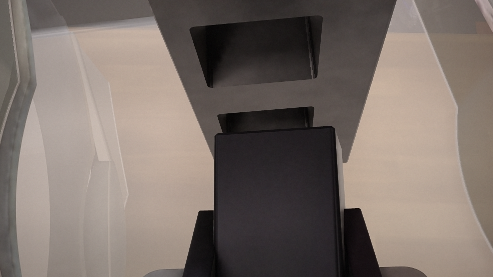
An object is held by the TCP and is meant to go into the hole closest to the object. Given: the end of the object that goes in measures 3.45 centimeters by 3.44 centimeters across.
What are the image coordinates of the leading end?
[282, 140]

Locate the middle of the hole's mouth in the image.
[259, 55]

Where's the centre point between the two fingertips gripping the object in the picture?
[280, 237]

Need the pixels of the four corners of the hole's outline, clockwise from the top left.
[188, 27], [323, 14], [317, 78], [208, 88]

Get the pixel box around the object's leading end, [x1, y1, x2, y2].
[213, 124, 341, 153]

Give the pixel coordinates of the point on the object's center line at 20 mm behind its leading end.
[284, 206]

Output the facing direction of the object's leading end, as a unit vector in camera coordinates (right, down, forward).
[-0.02, -0.98, 0.21]

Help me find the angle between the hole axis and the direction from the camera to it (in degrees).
60

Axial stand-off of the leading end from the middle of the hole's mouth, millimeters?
25.7 mm

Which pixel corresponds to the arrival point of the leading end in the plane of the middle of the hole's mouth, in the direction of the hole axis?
[275, 66]

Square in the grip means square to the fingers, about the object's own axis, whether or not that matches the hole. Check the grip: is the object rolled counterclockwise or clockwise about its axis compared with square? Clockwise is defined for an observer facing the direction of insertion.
counterclockwise

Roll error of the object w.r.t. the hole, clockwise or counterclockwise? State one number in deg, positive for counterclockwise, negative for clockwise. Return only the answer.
9

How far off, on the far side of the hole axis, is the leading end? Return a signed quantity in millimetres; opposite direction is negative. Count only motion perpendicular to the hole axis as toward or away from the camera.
7.8

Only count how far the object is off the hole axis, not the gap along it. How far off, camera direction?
7.8 mm too far from the camera.

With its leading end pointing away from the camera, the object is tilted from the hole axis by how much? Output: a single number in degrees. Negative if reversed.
-10
